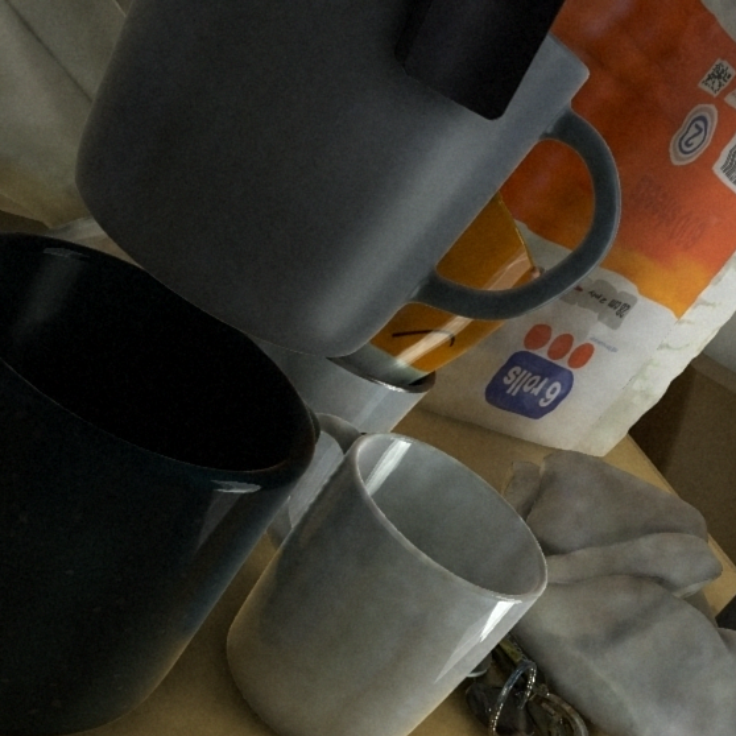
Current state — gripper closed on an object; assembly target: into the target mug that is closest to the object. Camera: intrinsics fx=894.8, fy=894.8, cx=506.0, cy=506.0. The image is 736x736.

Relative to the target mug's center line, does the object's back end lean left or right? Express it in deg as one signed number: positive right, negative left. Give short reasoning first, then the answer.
Bottom at (230, 257)
50 mm back along its center line: (339, 75)
If it were straight, that would be at (338, 74)
The difference has a component of 0.9 px right
At about 4.88 px/mm, that's 0.9 / 4.88 = 0.2 mm
Its back end leans asin(0.2 / 50) = 0° that way
So: 0

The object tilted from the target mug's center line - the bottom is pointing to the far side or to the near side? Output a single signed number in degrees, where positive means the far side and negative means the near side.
+1

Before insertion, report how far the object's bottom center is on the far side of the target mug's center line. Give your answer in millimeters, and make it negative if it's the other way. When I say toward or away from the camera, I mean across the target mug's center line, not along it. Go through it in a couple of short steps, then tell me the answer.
Bottom at (230, 257), target mug at (150, 350)
Gap along the axis ≈ 29.5 mm
Pushed straight in, it lands at (174, 352)
Its miss has a component of 10.6 px to the far side
Scale that way ≈ 1.73 px/mm
Offset = 10.6 / 1.73 = 6.1 mm
So: +6.1
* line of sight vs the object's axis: 70 degrees
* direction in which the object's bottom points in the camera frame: [-0.60, 0.71, 0.38]
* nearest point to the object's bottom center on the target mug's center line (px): (207, 253)
